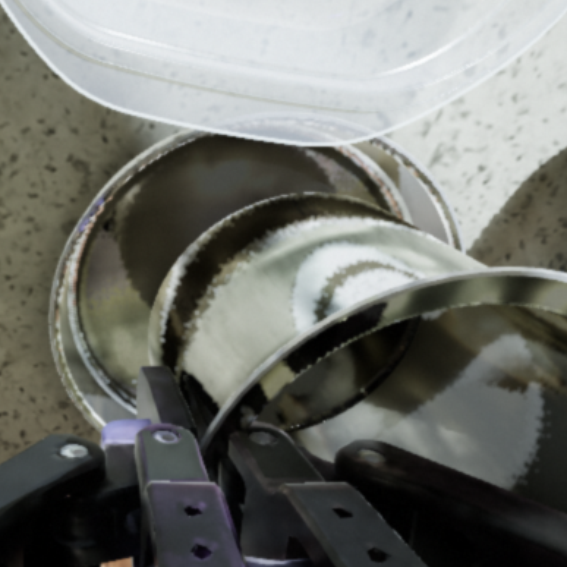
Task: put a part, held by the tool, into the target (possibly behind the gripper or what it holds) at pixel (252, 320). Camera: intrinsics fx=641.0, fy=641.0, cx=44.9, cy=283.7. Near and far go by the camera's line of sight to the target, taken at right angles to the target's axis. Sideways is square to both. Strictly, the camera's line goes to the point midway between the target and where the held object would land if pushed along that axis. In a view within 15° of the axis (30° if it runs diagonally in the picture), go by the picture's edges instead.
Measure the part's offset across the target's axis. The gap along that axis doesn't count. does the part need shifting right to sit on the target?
no

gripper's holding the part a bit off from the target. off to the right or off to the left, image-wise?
to the right

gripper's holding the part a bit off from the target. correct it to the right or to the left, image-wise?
to the left

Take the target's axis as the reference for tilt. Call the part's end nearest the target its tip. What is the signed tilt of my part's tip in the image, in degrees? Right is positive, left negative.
-3°

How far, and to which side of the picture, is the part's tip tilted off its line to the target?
3° to the left

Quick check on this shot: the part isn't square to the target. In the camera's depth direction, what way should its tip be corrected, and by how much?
Away from the camera, 2°

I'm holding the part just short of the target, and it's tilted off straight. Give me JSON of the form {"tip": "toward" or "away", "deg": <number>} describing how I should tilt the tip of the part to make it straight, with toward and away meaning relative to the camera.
{"tip": "away", "deg": 2}

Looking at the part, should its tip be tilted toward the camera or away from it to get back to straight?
away
